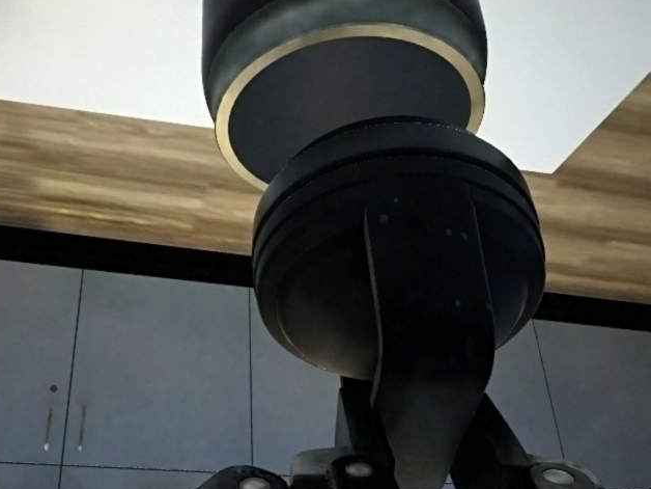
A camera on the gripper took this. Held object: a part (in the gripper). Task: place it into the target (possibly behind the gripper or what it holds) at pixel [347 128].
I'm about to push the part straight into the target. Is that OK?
Not yet. Swing the part's back end 13 deg to the far side, pivoting on its leading end. Shift the part 0.8 cm left and 1.3 cm to the near side. Then push it straight in.
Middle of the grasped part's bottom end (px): (386, 215)
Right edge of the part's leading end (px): (510, 199)
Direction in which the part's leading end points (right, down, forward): [0.04, -0.75, 0.66]
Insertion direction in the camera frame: [-0.02, -0.88, 0.48]
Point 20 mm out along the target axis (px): (353, 184)
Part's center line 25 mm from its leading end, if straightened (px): (396, 291)
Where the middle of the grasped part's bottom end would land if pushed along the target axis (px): (378, 152)
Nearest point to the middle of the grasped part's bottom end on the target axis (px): (354, 193)
